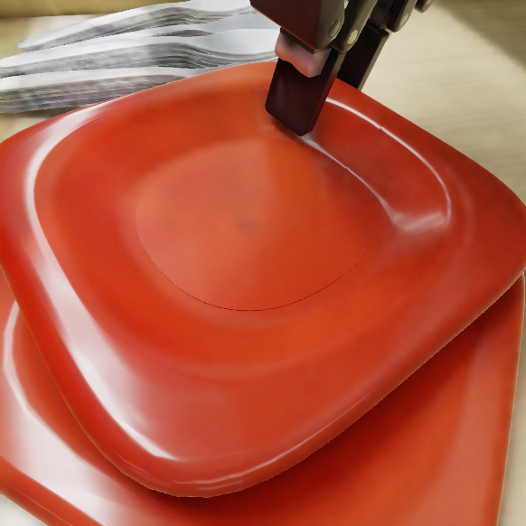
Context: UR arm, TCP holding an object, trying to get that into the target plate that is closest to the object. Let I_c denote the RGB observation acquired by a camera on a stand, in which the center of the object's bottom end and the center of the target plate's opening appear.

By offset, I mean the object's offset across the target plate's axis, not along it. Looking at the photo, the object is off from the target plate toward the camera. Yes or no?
No
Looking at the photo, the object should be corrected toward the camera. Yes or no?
Yes
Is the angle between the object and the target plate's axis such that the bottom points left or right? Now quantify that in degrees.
0°
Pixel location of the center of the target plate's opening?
[264, 278]
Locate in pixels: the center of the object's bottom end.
[255, 214]
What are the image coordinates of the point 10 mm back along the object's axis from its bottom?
[256, 192]
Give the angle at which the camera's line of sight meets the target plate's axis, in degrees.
38
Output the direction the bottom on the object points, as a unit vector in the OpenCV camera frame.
[-0.06, 0.69, 0.72]
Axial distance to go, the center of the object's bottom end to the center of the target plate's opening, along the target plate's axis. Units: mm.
3.8 mm
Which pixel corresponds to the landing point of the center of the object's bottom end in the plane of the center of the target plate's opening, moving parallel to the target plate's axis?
[255, 222]
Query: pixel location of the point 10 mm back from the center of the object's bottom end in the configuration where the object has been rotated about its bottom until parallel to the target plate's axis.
[256, 192]
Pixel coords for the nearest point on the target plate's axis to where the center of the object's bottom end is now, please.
[264, 271]
